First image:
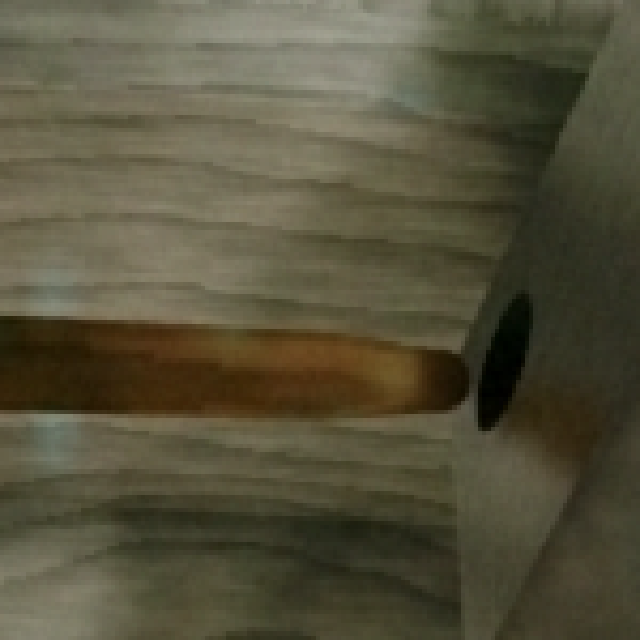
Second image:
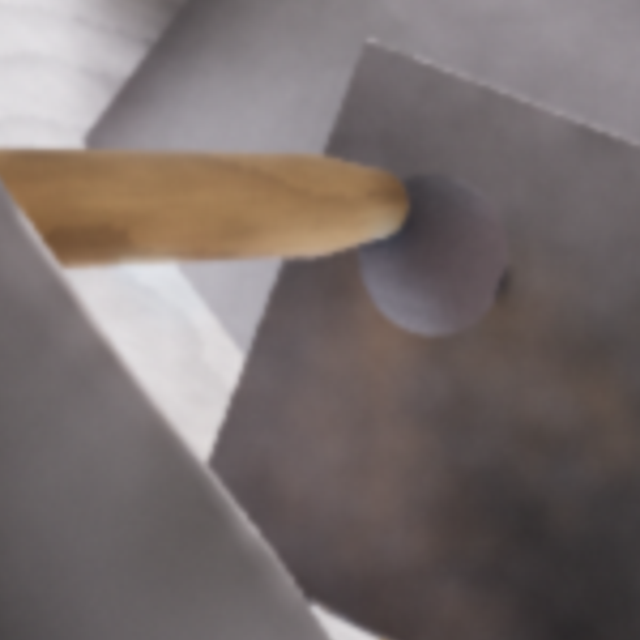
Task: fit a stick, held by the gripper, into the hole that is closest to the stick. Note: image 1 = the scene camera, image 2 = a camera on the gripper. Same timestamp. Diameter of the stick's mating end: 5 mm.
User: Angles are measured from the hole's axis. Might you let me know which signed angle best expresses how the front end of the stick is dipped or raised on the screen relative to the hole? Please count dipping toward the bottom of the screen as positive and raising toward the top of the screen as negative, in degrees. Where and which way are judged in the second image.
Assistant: -12°
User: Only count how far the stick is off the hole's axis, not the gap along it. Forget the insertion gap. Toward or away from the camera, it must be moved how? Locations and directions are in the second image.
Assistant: Toward the camera
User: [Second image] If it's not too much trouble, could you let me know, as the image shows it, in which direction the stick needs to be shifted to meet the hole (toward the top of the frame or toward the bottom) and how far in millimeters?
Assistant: Toward the bottom of the frame, 1.4 mm
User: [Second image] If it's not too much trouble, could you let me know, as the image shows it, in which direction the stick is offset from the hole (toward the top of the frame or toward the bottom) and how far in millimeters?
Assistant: Toward the top of the frame, 1.4 mm
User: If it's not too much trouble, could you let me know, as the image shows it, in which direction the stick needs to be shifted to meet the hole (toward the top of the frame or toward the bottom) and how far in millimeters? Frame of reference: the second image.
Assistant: Toward the bottom of the frame, 1.4 mm
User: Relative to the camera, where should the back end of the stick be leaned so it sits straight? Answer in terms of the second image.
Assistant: Toward the camera
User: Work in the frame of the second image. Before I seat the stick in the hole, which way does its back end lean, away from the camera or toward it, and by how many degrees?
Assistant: Away from the camera, by 9 degrees.
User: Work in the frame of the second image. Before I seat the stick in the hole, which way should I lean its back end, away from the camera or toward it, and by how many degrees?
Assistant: Toward the camera, by 9 degrees.
